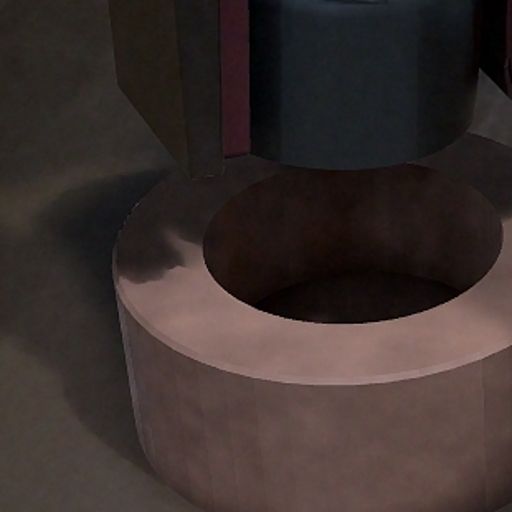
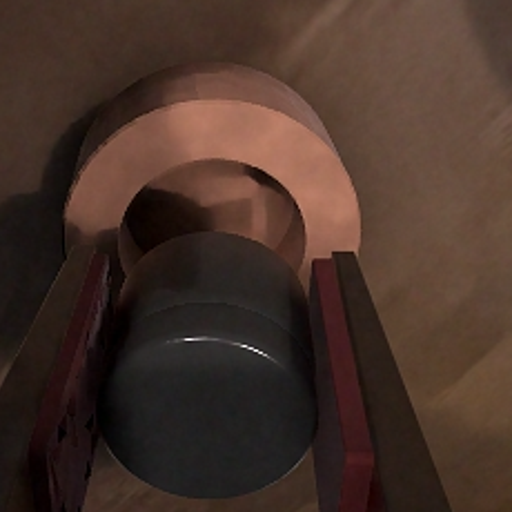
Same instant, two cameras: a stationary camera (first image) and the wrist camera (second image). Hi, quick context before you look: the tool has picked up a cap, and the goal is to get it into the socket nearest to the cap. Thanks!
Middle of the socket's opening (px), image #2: (212, 246)
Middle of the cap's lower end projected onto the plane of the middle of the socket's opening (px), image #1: (343, 217)
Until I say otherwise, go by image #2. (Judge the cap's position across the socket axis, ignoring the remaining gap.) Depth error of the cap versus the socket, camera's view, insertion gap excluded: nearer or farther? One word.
farther
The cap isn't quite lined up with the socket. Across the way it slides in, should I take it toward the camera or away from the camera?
toward
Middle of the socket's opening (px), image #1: (353, 237)
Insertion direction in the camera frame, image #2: [-0.05, -0.53, 0.84]
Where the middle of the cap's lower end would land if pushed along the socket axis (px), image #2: (209, 266)
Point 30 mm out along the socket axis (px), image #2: (222, 347)
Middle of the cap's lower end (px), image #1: (335, 97)
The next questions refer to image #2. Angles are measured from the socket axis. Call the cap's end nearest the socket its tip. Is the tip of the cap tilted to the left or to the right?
The tip is tilted to the right.
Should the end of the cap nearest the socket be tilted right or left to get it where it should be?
left
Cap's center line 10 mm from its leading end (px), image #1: (336, 15)
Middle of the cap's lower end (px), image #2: (213, 316)
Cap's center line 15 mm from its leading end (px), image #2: (209, 372)
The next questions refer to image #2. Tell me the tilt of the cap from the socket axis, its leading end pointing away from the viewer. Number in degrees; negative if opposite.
+2
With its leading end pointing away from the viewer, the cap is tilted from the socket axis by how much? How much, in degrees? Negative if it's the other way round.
+2
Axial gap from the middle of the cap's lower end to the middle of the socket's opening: 16 mm
